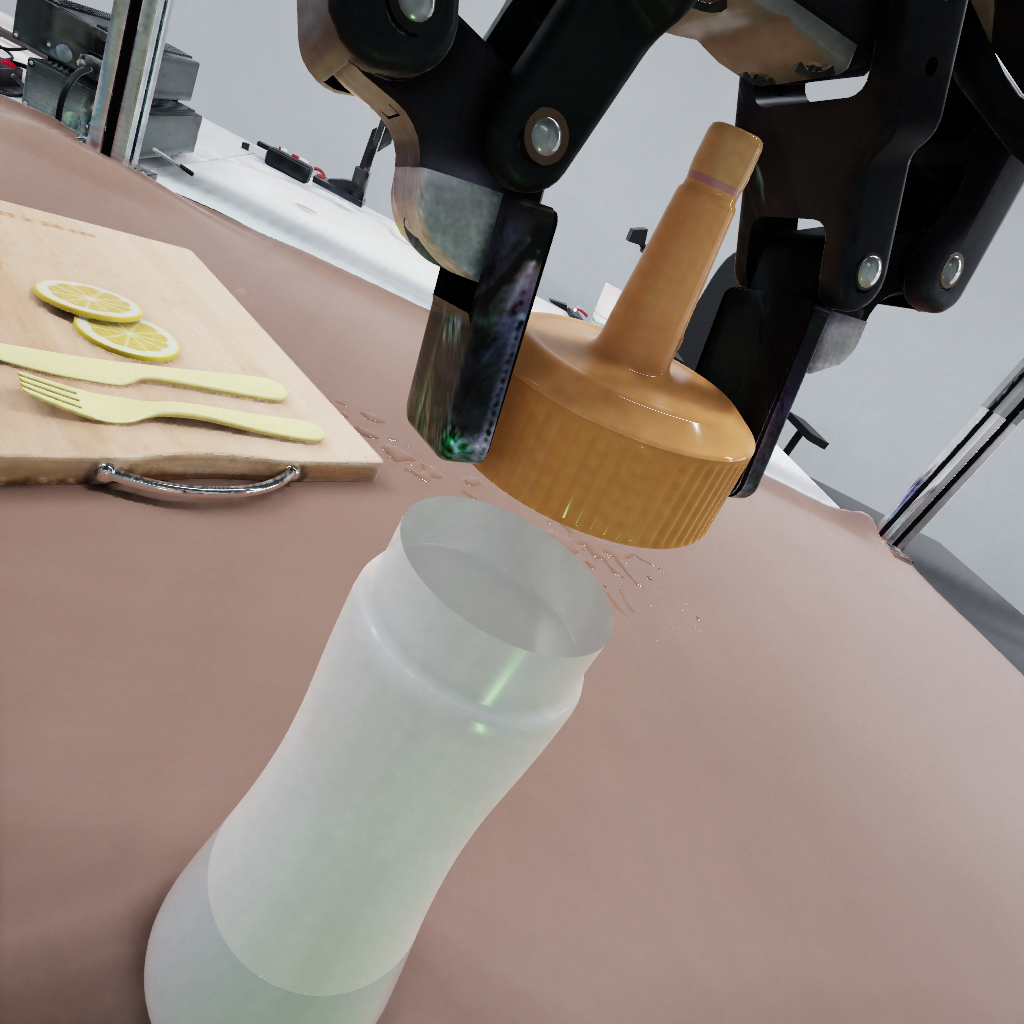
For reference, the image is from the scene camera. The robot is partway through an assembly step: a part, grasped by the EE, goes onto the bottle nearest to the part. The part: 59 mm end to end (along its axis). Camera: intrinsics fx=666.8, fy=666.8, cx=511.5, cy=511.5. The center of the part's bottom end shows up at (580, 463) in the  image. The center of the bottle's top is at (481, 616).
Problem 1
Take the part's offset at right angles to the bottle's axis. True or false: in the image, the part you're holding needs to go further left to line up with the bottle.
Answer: True
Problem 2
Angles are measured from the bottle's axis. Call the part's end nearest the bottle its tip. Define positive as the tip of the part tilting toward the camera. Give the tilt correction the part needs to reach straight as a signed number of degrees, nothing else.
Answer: 4
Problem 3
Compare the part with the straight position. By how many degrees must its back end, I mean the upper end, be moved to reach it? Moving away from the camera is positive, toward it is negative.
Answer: +4°
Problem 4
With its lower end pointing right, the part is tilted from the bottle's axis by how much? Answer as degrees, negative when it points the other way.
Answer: 6
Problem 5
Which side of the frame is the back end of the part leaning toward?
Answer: Left
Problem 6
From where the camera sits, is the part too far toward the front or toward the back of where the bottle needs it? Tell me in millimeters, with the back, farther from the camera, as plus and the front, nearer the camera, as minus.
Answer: +6.1 mm
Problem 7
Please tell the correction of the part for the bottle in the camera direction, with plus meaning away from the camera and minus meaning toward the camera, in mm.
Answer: -6.1 mm
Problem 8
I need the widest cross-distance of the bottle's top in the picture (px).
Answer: 244
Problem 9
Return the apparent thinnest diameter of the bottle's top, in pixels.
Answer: 138
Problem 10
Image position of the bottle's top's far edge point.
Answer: (512, 567)
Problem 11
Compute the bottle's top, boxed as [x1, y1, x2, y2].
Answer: [366, 539, 585, 714]
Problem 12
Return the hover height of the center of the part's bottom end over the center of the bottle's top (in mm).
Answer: 37.7
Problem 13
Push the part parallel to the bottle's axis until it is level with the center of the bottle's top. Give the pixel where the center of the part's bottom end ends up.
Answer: (492, 605)
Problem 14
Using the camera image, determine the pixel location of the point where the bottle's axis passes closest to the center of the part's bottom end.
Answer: (571, 469)
